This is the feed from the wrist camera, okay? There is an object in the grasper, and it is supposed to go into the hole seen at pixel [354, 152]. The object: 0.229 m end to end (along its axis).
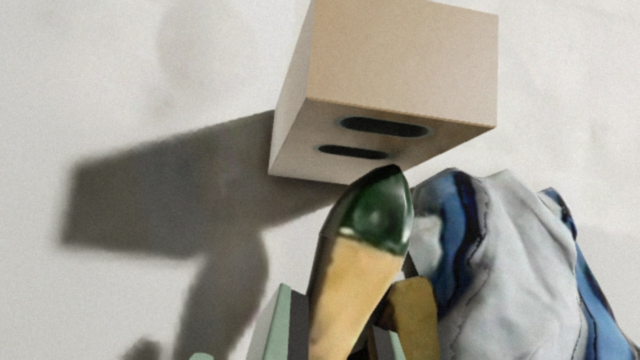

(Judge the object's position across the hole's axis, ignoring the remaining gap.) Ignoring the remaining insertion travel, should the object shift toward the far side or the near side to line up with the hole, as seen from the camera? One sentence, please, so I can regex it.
It should shift toward the near side.

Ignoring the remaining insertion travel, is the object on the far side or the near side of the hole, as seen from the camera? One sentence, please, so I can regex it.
It is on the far side.

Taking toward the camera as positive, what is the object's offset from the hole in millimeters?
-9.3 mm

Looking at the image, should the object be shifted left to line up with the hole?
Yes

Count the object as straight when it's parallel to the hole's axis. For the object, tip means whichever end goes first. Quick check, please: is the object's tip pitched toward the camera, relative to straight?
No

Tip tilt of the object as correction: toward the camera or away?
As correction, the tip should be tilted 5° toward the camera.

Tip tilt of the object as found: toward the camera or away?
As found, the tip is tilted 5° away from the camera.

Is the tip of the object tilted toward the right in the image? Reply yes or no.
yes

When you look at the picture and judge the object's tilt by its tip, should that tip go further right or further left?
The tip should go further left.

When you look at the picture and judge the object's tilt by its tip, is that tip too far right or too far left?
The tip is too far right.
